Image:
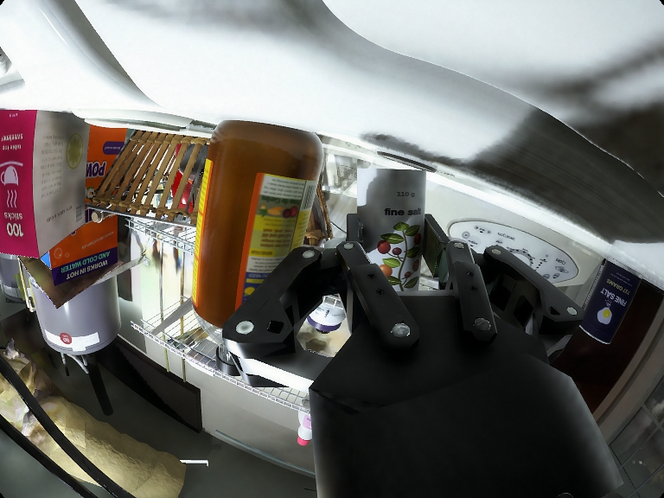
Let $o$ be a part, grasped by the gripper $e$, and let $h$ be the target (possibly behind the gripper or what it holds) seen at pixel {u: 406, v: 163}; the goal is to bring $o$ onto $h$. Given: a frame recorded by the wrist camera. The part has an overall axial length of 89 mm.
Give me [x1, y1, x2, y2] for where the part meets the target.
[310, 110, 520, 320]
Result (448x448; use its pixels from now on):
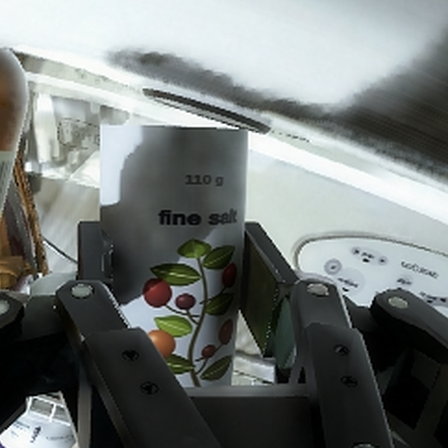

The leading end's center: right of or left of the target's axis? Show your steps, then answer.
Leading end at [174, 125], target at [205, 113]
Gap along the axis ≈ 6.9 mm
Pushed straight on, it lands at [181, 102]
Its miss has a component of 26.3 px left
Scale that way ≈ 3.52 px/mm
Offset = 26.3 / 3.52 = 7.5 mm
Answer: left

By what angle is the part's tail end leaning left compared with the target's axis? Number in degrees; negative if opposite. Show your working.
Leading end at [174, 125]
50 mm back along its center line: [168, 302]
If it were straight, that would be at [121, 295]
The difference has a component of 47.0 px right
At about 3.49 px/mm, that's 47.0 / 3.49 = 13.5 mm
Its tail end leans asin(13.5 / 50) = 16° that way, so its leading end points left
Answer: -16

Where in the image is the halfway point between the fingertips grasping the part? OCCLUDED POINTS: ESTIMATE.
[168, 249]

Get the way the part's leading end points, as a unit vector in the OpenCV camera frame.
[-0.01, -0.96, -0.28]

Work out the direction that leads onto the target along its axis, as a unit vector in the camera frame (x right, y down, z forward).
[0.26, -0.92, -0.30]

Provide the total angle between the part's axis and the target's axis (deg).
16°
